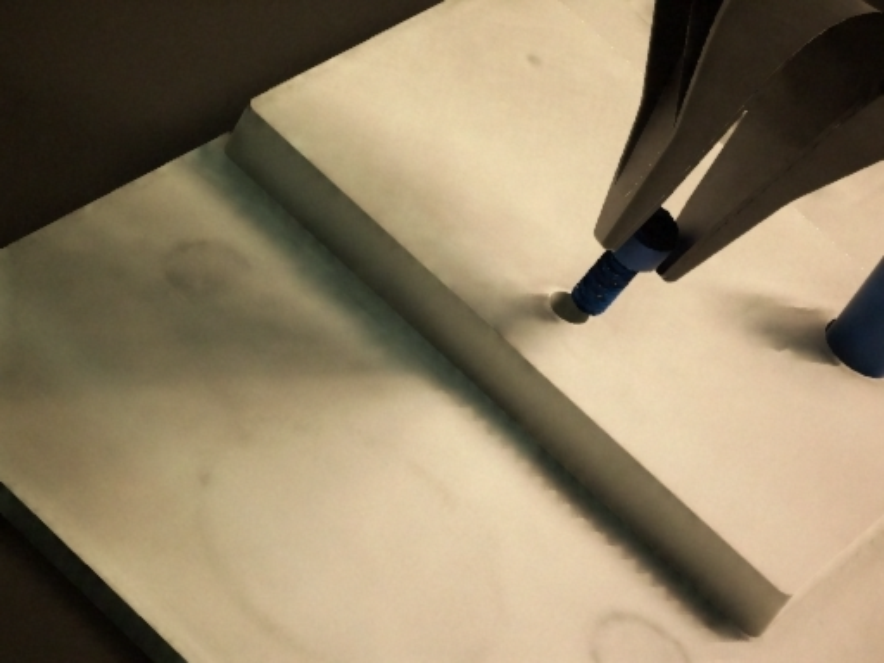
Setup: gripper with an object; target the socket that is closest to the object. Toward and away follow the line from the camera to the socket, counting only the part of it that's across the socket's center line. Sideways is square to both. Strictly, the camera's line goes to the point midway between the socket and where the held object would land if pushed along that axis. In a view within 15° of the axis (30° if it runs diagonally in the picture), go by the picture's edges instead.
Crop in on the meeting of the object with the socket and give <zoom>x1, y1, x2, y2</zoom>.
<zoom>500, 170, 680, 350</zoom>
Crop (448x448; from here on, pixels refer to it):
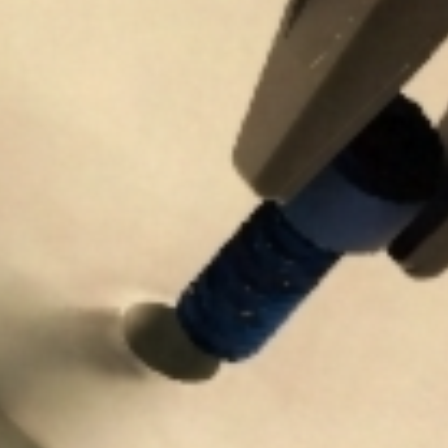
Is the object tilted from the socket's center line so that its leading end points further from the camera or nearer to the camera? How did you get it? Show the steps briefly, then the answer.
Leading end at (217, 325)
20 mm back along its center line: (333, 193)
If it were straight, that would be at (330, 160)
The difference has a component of 22.0 px nearer to the camera
At about 7.06 px/mm, that's 22.0 / 7.06 = 3.1 mm
Its top leans asin(3.1 / 20) = 9° that way, so its leading end points further from the camera
Answer: Further
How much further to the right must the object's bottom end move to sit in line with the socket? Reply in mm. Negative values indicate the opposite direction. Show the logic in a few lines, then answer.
Leading end at (217, 325), socket at (170, 341)
Gap along the axis ≈ 3.3 mm
Pushed straight in, it lands at (198, 352)
Its miss has a component of 29.6 px to the right
Scale that way ≈ 12.17 px/mm
Offset = 29.6 / 12.17 = 2.4 mm
Answer: -2.4
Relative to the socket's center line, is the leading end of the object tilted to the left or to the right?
Left
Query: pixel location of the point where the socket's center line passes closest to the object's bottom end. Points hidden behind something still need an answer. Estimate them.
(189, 314)
